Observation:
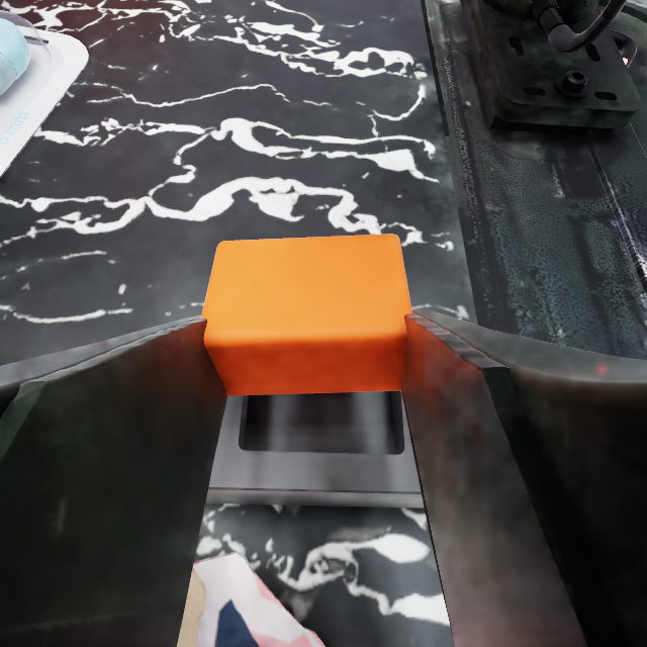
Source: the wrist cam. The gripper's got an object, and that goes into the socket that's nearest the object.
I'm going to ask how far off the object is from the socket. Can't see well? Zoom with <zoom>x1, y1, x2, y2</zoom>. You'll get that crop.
<zoom>200, 260, 510, 570</zoom>
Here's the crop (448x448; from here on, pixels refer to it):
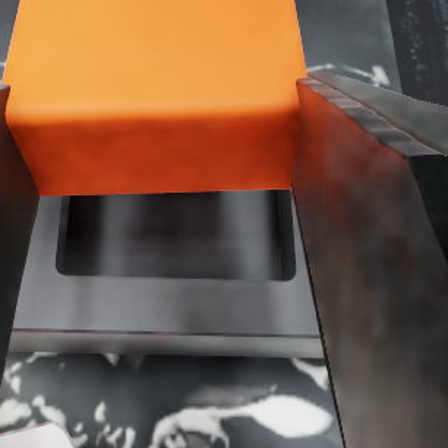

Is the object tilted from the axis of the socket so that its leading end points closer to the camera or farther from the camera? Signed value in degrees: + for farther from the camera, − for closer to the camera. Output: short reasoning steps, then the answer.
Leading end at (163, 119)
20 mm back along its center line: (154, 38)
If it were straight, that would be at (168, 60)
The difference has a component of 21.3 px farther from the camera
At about 5.61 px/mm, that's 21.3 / 5.61 = 3.8 mm
Its tail end leans asin(3.8 / 20) = 11° that way, so its leading end points closer to the camera
=> -11

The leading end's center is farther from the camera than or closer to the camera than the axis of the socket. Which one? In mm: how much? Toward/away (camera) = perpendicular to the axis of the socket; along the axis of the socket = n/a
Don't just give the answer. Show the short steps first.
Leading end at (163, 119), socket at (177, 194)
Gap along the axis ≈ 20.3 mm
Pushed straight in, it lands at (159, 164)
Its miss has a component of 27.4 px farther from the camera
Scale that way ≈ 4.7 px/mm
Offset = 27.4 / 4.7 = 5.8 mm
=> Farther, 5.8 mm

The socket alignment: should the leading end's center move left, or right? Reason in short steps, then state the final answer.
Leading end at (163, 119), socket at (177, 194)
Gap along the axis ≈ 20.3 mm
Pushed straight in, it lands at (159, 164)
Its miss has a component of 21.8 px left
Scale that way ≈ 5.02 px/mm
Offset = 21.8 / 5.02 = 4.3 mm
=> Right

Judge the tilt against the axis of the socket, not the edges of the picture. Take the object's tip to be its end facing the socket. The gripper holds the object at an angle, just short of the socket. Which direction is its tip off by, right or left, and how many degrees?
Right, 7 degrees

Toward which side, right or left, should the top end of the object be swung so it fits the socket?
right

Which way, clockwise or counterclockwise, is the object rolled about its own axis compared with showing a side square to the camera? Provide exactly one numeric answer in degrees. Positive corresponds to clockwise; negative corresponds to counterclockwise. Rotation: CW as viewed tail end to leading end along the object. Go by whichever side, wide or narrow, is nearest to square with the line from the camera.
6
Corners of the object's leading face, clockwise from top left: (50, 59), (280, 50), (300, 193), (26, 201)
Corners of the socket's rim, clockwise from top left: (70, 116), (285, 123), (297, 281), (53, 275)
